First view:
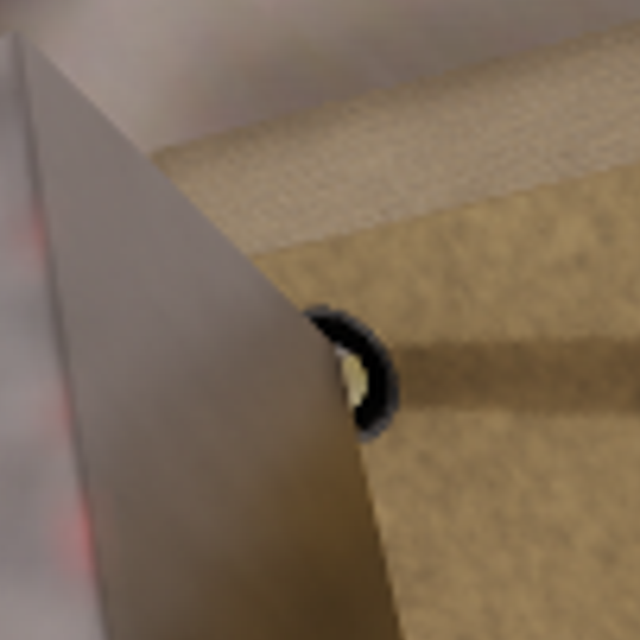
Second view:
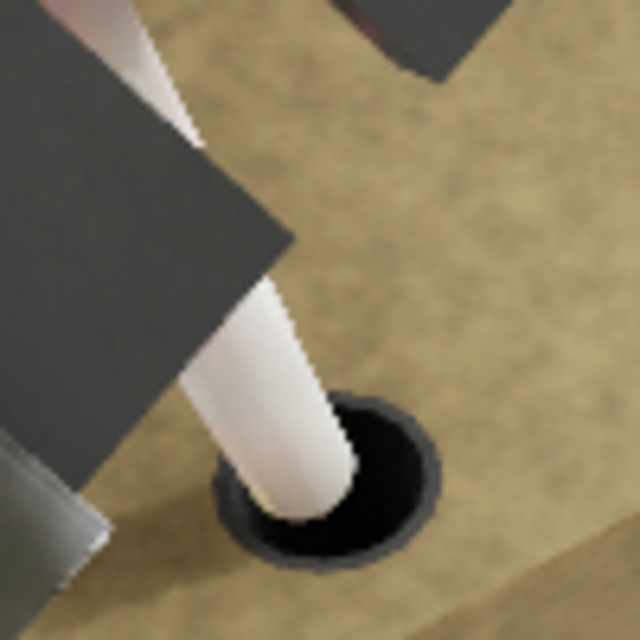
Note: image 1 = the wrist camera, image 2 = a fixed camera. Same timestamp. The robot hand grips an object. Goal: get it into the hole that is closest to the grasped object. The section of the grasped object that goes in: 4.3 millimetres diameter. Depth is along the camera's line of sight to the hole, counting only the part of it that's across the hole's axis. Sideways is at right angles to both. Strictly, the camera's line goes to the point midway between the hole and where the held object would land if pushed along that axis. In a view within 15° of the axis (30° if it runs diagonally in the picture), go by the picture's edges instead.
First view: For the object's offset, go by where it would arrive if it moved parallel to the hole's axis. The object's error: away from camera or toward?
Toward the camera.
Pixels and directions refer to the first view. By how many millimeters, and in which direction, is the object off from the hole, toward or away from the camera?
1 mm toward the camera
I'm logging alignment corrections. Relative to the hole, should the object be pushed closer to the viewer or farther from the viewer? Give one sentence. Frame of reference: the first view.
It should be pushed farther from the viewer.
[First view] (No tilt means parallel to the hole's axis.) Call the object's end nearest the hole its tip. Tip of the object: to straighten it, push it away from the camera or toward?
Toward
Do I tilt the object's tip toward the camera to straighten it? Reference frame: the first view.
Yes.
